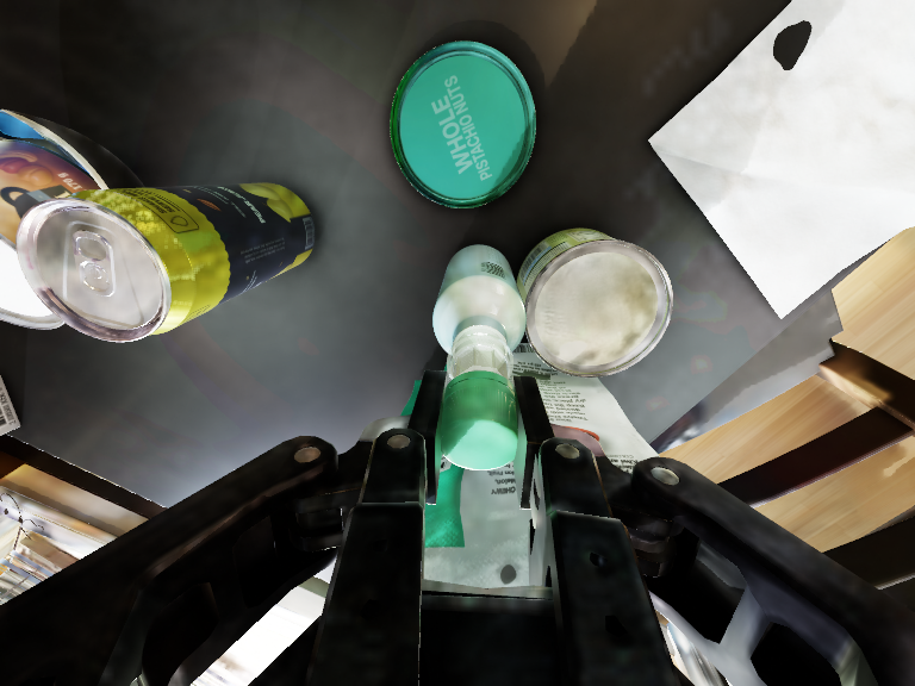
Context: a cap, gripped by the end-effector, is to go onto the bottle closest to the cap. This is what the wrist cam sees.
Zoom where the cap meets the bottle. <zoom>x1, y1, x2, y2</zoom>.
<zoom>410, 330, 540, 460</zoom>
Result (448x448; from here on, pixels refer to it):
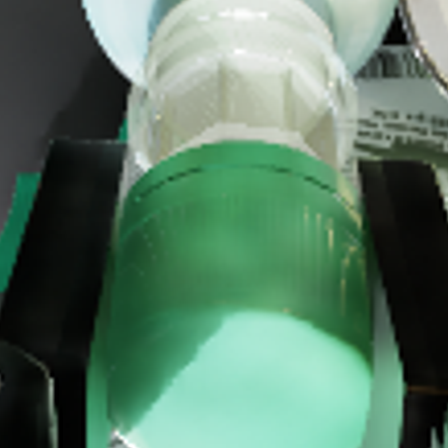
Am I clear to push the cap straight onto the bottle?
Not yet. Tilt the cap's tail end 12° closer to the camera, pivoting on its leading end. Then guide it straight on.
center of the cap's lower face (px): [243, 235]
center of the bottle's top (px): [243, 208]
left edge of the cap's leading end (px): [116, 234]
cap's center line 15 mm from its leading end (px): [240, 359]
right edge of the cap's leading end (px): [373, 237]
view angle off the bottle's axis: 31°
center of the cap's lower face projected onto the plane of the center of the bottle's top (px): [243, 194]
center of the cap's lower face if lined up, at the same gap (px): [244, 250]
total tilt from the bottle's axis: 13°
